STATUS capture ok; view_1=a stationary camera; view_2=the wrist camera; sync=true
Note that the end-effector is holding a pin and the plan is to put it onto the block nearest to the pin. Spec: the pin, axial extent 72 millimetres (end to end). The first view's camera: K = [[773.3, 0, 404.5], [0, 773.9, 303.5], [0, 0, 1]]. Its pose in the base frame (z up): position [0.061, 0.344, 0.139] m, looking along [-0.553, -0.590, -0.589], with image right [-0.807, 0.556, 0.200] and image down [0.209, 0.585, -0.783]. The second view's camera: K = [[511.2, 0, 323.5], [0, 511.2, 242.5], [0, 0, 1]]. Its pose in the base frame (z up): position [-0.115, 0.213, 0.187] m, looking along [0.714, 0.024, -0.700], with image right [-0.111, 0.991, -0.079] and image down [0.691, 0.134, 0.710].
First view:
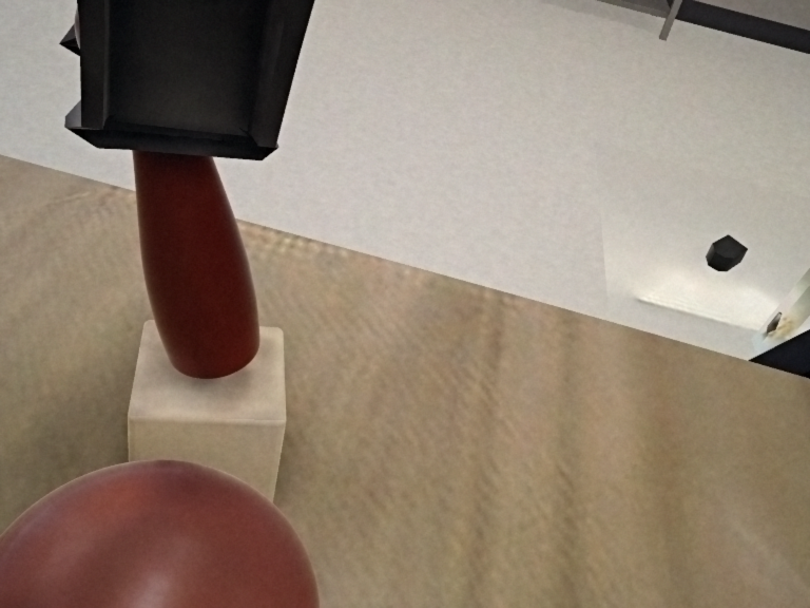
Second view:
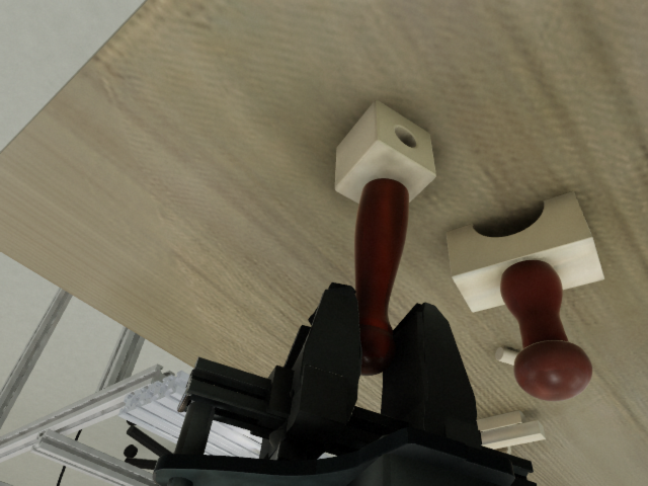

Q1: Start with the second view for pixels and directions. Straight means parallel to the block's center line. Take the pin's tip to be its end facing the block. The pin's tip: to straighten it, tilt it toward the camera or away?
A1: Away, by 11°.
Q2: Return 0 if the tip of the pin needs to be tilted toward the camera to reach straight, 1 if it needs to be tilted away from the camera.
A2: 1
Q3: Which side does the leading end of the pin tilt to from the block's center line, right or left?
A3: Right
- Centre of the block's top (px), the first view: (212, 365)
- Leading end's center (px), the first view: (215, 348)
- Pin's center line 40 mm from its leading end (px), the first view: (175, 172)
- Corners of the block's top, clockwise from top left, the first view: (144, 316), (283, 324), (287, 419), (126, 414)
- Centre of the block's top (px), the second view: (384, 184)
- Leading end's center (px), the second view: (385, 192)
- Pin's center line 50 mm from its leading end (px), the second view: (370, 309)
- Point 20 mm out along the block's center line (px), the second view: (384, 219)
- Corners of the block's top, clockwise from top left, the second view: (377, 140), (437, 177), (390, 222), (333, 191)
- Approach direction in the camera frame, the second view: [0.08, -0.71, 0.70]
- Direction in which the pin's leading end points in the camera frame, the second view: [0.16, -0.82, 0.54]
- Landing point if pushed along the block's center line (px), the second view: (385, 184)
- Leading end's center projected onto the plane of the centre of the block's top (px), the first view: (213, 366)
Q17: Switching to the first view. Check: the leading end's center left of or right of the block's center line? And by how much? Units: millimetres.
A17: Right, 0.3 mm
